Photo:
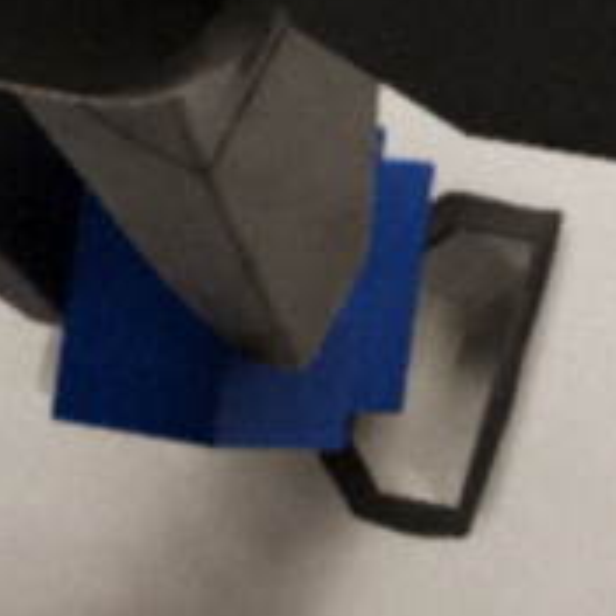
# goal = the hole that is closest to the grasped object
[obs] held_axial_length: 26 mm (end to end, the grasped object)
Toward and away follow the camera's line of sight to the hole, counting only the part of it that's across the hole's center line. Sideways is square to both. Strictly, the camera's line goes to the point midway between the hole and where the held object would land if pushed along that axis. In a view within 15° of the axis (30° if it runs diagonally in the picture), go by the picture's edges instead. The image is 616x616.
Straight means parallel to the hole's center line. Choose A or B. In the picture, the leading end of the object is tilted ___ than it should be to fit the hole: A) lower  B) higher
B
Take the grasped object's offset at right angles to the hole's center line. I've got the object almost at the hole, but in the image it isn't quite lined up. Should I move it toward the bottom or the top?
bottom
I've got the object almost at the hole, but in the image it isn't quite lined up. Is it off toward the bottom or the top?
top
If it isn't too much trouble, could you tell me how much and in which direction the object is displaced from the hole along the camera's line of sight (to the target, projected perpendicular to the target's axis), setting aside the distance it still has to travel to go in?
4.5 mm away from the camera
